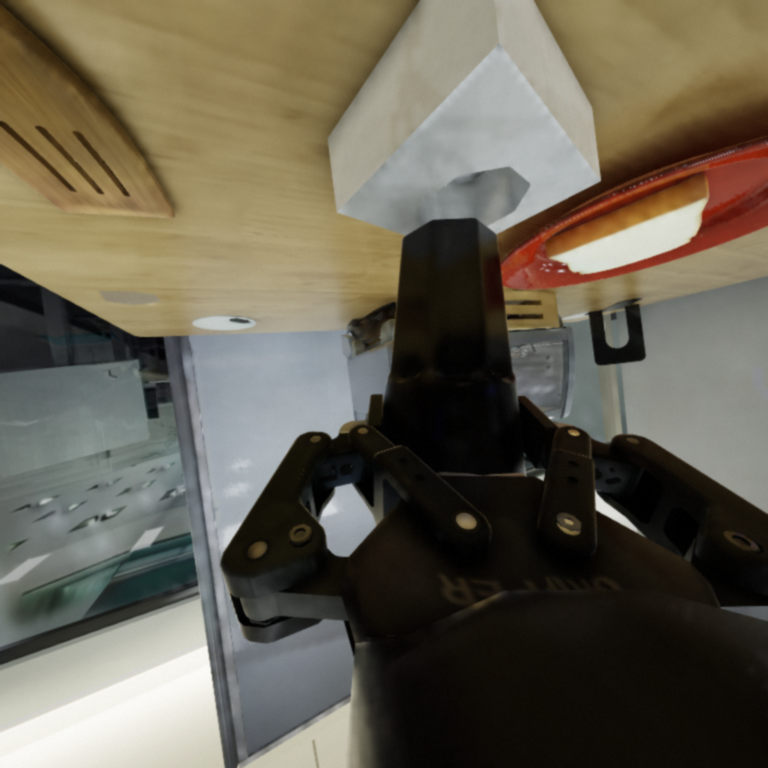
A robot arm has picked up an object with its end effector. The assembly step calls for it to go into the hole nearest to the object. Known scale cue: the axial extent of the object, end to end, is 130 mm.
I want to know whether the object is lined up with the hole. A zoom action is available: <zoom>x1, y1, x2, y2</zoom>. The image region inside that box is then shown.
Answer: <zoom>160, 100, 630, 570</zoom>
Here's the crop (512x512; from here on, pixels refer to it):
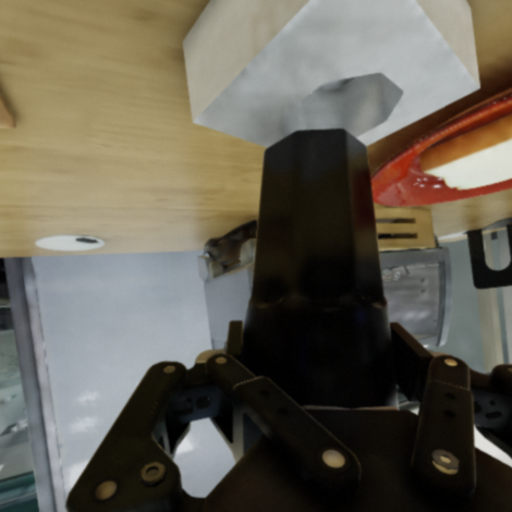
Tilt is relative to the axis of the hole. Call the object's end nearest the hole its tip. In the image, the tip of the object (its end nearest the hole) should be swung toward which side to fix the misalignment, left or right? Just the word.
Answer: left
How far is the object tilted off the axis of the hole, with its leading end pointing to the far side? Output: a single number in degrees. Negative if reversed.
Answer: 6
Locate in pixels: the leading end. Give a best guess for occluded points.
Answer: [312, 158]
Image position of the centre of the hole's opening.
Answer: [337, 117]
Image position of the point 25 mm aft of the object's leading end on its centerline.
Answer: [312, 205]
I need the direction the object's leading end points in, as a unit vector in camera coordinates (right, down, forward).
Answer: [0.01, -1.00, 0.06]
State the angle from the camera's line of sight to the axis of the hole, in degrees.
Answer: 62
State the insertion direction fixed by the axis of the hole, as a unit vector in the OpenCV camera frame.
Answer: [-0.12, -0.99, 0.00]
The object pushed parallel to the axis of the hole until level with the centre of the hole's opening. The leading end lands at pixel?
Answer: [307, 125]
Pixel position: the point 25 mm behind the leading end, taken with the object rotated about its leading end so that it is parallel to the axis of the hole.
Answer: [317, 205]
